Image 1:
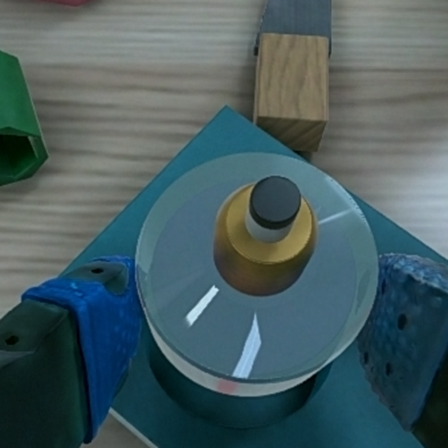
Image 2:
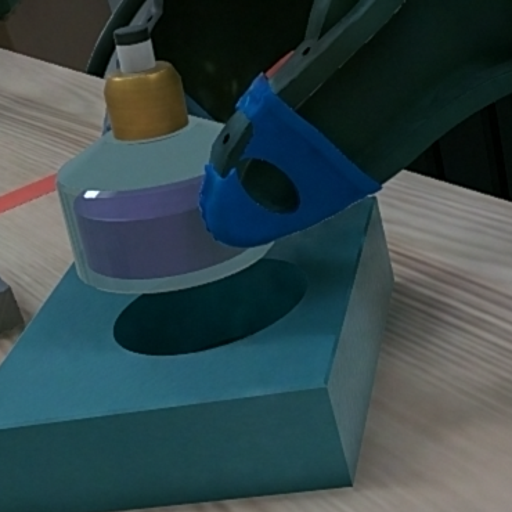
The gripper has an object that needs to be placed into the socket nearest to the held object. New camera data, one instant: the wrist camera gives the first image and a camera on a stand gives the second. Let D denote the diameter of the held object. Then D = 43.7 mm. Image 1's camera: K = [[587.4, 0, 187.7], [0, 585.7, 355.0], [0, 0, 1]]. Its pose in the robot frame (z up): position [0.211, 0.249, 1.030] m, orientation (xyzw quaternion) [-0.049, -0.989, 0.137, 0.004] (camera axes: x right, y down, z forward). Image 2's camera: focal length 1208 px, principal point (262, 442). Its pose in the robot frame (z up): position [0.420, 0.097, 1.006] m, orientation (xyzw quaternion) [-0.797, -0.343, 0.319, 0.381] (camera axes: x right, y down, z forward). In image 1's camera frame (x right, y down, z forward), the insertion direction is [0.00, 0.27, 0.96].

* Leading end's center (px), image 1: (246, 295)
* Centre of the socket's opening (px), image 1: (239, 332)
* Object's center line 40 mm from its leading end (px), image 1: (269, 221)
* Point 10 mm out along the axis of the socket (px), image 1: (243, 318)
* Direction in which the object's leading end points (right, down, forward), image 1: [0.02, 0.18, 0.98]
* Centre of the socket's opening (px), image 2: (209, 304)
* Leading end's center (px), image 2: (176, 254)
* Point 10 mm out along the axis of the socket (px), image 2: (197, 263)
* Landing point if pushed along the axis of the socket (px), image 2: (194, 310)
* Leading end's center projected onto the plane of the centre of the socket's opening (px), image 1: (241, 317)
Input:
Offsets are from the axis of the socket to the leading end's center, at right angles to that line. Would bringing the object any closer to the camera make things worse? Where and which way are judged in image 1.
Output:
No
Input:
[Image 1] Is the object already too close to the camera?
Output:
No
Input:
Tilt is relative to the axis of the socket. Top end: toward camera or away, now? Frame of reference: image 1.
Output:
toward
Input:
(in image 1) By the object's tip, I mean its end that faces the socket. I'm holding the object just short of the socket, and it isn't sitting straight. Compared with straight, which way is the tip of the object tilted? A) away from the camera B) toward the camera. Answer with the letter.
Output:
A
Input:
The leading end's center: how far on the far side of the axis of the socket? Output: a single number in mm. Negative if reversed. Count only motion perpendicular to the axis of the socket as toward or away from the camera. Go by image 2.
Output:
-1
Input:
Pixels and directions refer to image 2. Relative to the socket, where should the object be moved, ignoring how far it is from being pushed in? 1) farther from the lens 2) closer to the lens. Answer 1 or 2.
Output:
1
